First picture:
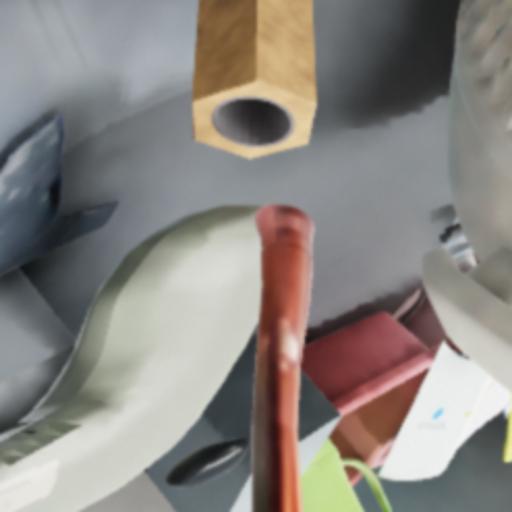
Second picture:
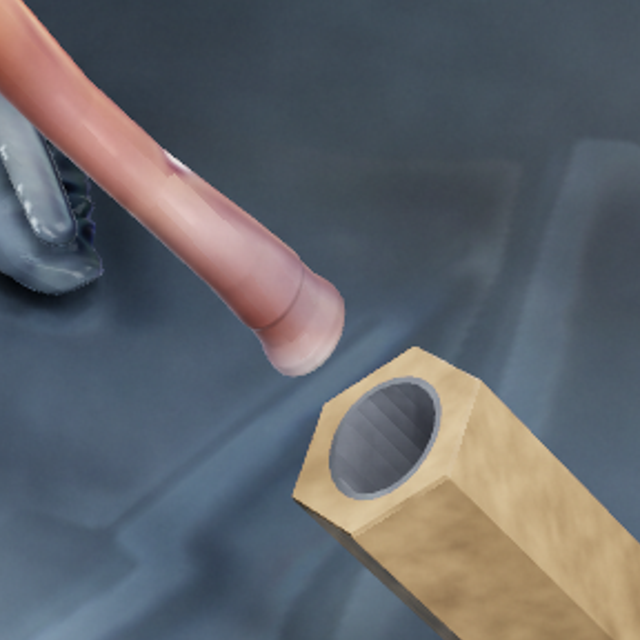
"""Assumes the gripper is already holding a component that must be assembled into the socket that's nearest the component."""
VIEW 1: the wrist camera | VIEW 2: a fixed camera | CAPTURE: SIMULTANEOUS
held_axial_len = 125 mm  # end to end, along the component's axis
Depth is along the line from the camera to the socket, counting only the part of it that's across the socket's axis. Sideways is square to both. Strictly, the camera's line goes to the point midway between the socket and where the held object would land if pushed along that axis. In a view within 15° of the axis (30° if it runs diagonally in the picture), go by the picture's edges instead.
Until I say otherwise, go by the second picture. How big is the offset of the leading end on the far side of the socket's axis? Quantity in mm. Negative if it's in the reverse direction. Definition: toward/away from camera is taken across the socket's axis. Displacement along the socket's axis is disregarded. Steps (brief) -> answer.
The second picture: leading end at (314, 338), socket at (383, 438)
The first picture: leading end at (283, 215), socket at (252, 122)
Let g be the gap along the axis, d the offset away from the second picture's camera, and s the offset downward in the second picture
s ≈ -2.4 mm
In the second picture it looks 12.1 mm out along the axis: 0.8 g + 0.6 d = 12.1
In the first picture it looks 16.2 mm out along the axis: 0.8 g - 0.39 d + 0.45 s = 16.2
Solving: g = 19.0 mm, d = -5.2 mm
Answer: -5.2

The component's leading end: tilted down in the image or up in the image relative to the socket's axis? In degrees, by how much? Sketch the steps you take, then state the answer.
Leading end at (314, 338)
30 mm back along its center line: (129, 158)
If it were straight, that would be at (130, 157)
The difference has a component of 1.7 px down in the image
At about 10.44 px/mm, that's 1.7 / 10.44 = 0.2 mm
Its back end leans asin(0.2 / 30) = 0° that way
Answer: 0°
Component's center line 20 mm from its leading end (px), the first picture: (283, 321)
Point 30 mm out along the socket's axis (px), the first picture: (250, 266)
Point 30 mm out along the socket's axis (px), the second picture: (212, 271)
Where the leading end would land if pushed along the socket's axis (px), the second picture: (420, 443)
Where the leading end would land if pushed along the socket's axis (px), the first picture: (283, 128)

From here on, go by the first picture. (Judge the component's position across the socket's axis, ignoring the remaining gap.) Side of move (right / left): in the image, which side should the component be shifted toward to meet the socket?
Left
